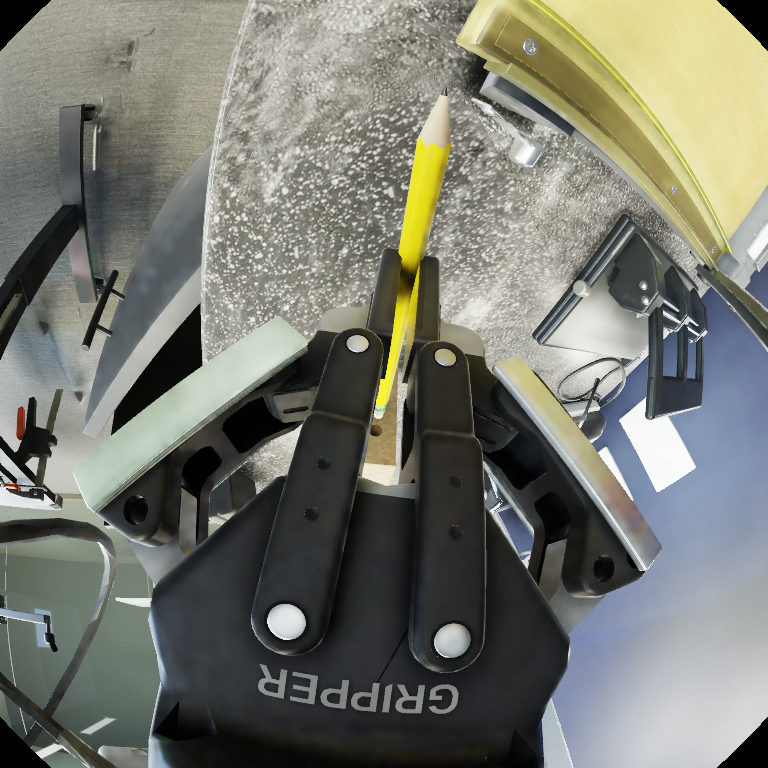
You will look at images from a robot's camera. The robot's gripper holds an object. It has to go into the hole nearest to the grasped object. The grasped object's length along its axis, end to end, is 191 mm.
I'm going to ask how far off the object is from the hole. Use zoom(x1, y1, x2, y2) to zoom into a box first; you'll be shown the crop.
zoom(330, 380, 430, 480)
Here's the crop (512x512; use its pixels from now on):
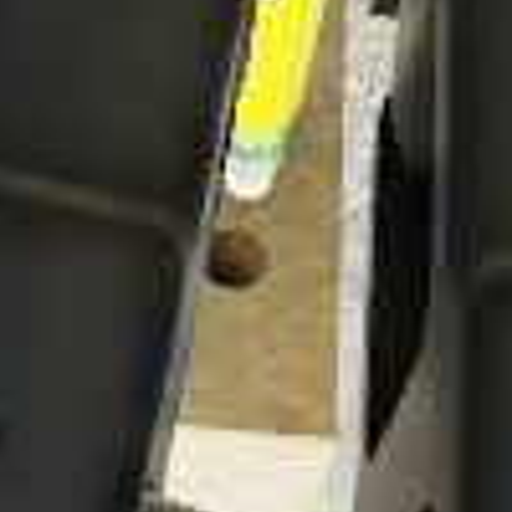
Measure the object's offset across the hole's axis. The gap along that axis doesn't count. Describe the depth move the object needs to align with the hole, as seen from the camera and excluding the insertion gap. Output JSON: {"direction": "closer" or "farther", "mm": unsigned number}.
{"direction": "closer", "mm": 3}
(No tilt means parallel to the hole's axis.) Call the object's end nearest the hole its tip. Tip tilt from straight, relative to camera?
11° away from the camera.
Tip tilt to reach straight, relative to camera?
11° toward the camera.
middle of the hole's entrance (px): [233, 259]
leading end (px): [247, 177]
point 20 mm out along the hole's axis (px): [249, 180]
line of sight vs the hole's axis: 30°
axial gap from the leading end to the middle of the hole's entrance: 16 mm
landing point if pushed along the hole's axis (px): [235, 239]
